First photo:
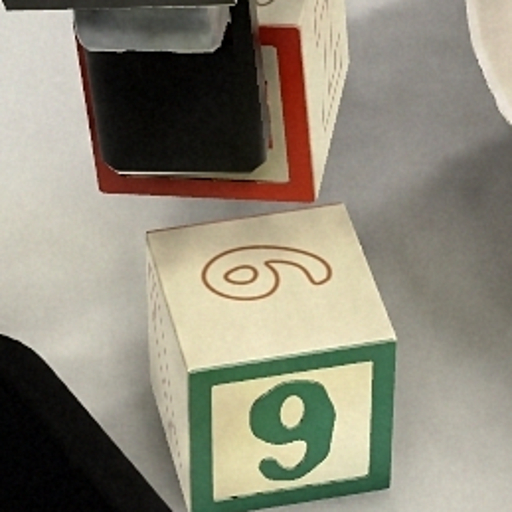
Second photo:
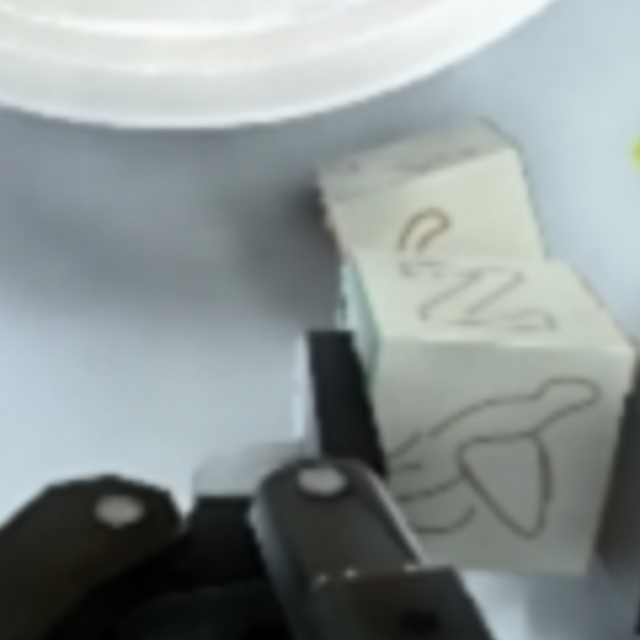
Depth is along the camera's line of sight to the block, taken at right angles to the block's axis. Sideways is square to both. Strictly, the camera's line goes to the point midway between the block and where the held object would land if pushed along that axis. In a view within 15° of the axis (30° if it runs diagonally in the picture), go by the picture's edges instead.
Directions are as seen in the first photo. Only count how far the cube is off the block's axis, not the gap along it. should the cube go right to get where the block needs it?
yes
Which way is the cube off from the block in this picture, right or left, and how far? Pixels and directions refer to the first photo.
Left, 5.7 mm
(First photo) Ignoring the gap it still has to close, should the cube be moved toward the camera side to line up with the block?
Yes
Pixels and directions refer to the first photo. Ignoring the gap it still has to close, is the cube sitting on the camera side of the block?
No
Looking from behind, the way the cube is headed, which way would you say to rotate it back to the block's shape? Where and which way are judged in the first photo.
Counterclockwise.
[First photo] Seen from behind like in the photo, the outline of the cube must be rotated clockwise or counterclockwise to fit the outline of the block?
counterclockwise
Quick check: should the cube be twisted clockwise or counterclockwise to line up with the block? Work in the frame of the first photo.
counterclockwise
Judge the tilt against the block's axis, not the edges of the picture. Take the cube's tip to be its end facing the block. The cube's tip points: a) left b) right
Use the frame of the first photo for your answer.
b
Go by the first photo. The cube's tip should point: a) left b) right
a
